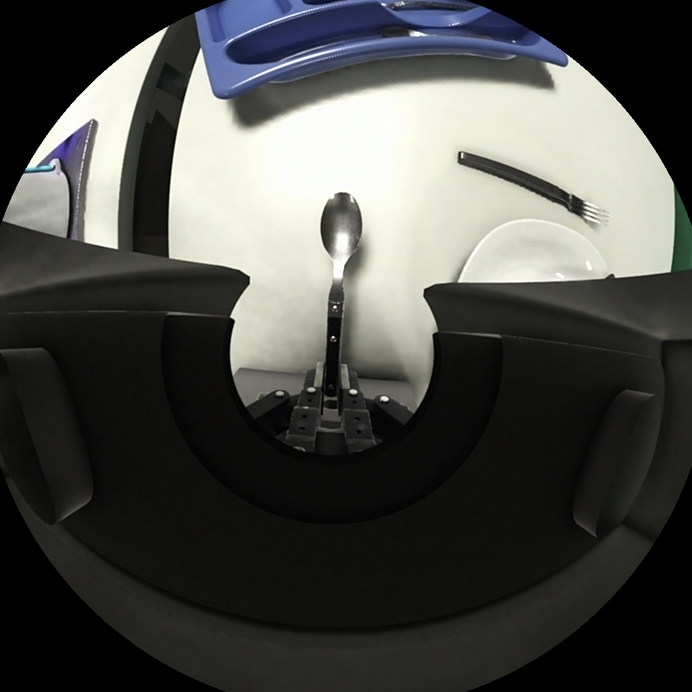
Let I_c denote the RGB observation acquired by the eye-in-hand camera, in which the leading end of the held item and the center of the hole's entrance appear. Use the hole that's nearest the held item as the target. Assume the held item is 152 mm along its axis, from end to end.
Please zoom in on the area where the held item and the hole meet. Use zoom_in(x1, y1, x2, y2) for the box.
zoom_in(270, 330, 380, 440)
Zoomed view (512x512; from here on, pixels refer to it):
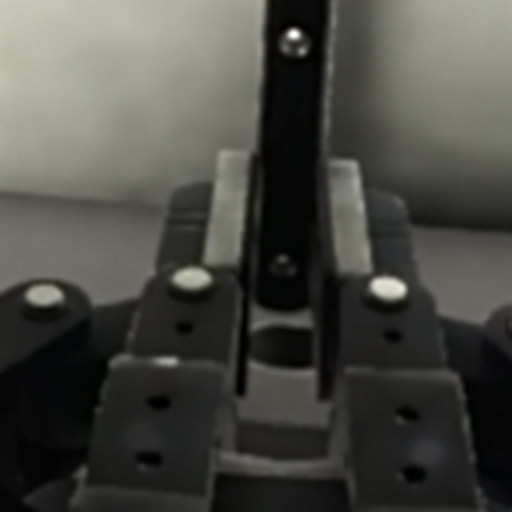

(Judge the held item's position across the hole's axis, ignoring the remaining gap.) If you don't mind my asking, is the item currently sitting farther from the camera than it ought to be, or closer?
closer

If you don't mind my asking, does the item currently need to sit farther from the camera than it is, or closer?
farther

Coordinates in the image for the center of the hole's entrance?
(290, 347)

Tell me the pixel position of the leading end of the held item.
(282, 311)

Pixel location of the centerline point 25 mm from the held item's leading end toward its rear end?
(288, 187)

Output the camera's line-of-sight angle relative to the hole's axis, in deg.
52.7

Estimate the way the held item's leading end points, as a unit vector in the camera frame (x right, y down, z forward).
[-0.07, 0.91, 0.40]

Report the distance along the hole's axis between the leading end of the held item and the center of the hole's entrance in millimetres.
9.5 mm

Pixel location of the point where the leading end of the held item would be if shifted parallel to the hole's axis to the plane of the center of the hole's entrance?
(280, 354)

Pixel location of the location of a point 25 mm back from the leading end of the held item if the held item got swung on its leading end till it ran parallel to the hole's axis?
(288, 187)
